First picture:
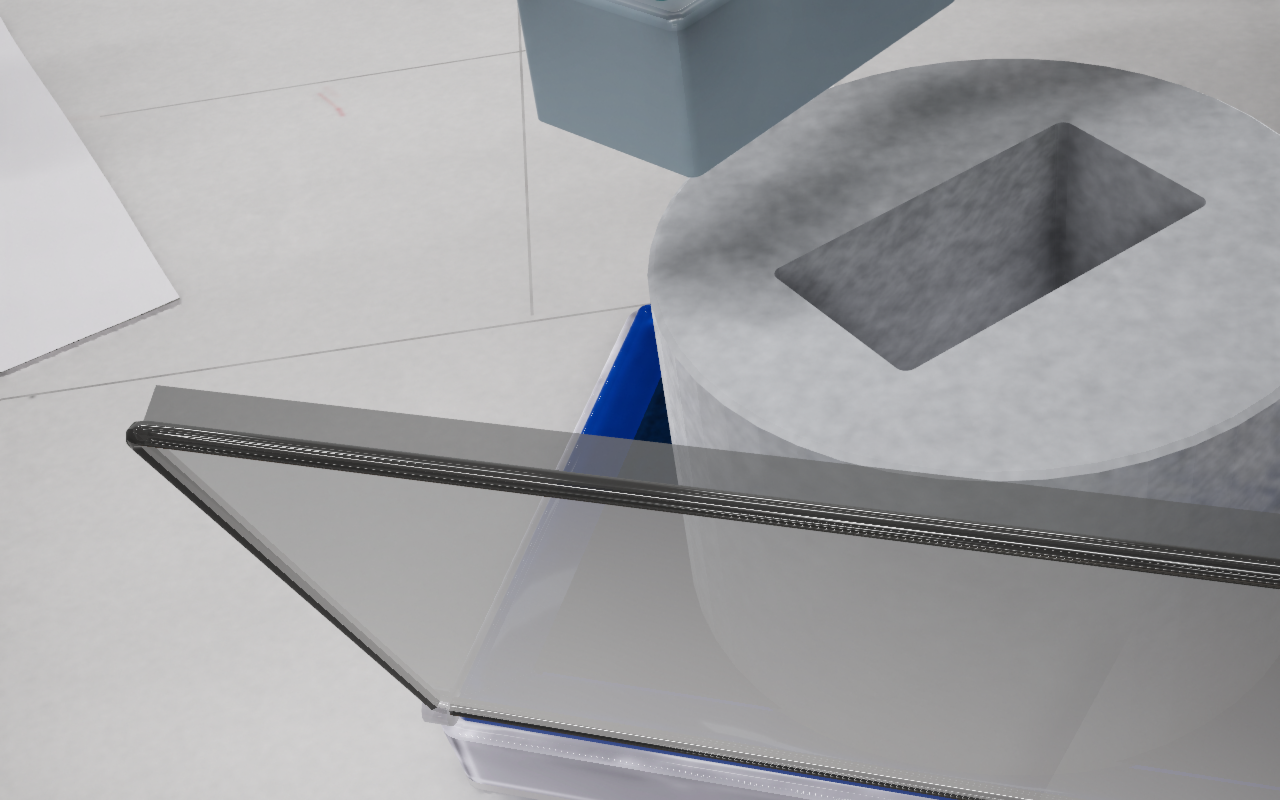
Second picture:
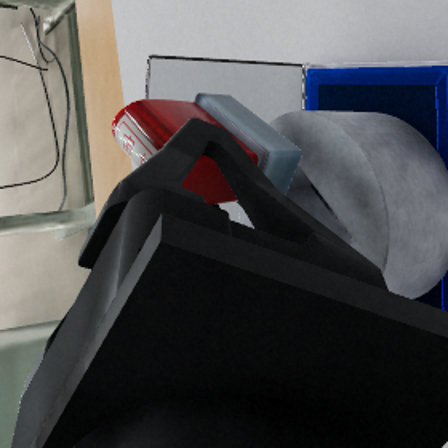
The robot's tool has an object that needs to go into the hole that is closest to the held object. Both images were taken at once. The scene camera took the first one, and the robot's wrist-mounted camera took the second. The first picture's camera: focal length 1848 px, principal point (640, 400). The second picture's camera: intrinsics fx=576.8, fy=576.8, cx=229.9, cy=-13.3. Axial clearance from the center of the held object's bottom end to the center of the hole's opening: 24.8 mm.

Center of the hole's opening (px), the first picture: (990, 237)
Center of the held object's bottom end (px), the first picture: (751, 59)
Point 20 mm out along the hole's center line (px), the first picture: (989, 89)
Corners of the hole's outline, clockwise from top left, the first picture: (769, 272), (1063, 119), (1211, 202), (904, 374)
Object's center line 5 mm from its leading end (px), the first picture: (747, 17)
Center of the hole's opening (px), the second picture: (303, 212)
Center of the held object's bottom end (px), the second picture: (253, 147)
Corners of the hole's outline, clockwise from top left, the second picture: (286, 148), (354, 239), (321, 283), (259, 190)
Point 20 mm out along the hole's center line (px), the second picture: (267, 217)
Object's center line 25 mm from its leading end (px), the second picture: (204, 148)
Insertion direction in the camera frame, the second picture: [0.76, 0.15, 0.63]
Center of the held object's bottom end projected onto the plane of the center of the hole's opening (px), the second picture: (296, 146)
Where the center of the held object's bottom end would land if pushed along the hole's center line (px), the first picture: (769, 240)
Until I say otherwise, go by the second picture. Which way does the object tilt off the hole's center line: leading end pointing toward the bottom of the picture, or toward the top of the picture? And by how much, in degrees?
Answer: 0°
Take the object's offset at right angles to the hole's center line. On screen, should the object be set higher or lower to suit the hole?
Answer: lower
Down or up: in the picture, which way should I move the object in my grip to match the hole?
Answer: down
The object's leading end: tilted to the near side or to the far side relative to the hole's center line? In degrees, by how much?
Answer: 3° to the far side
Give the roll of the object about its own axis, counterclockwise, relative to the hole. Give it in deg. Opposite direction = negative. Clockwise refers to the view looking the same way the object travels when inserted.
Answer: 14
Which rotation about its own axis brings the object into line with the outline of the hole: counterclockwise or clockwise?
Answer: Clockwise
